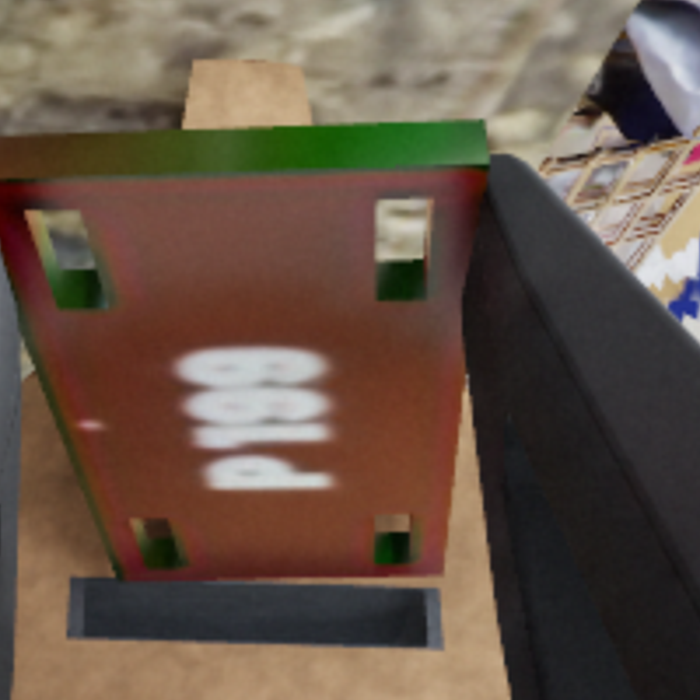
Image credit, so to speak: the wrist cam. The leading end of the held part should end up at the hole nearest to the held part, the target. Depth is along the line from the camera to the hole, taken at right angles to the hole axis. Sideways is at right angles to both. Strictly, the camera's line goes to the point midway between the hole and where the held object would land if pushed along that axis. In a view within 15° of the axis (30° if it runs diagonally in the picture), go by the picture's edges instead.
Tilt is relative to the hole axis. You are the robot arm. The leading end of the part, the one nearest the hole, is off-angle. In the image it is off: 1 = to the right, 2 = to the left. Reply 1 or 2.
1

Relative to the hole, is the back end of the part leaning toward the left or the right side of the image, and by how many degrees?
Toward the left side, 7 degrees

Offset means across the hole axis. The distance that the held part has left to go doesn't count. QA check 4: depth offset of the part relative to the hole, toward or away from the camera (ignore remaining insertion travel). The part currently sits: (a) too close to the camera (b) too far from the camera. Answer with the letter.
b

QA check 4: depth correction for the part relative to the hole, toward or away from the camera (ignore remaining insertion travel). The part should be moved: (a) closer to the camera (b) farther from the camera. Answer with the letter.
a

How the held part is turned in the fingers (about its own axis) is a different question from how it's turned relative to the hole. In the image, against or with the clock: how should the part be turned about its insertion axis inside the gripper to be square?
against the clock

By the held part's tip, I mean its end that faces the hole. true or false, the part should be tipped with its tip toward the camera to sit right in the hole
true

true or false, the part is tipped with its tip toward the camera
false
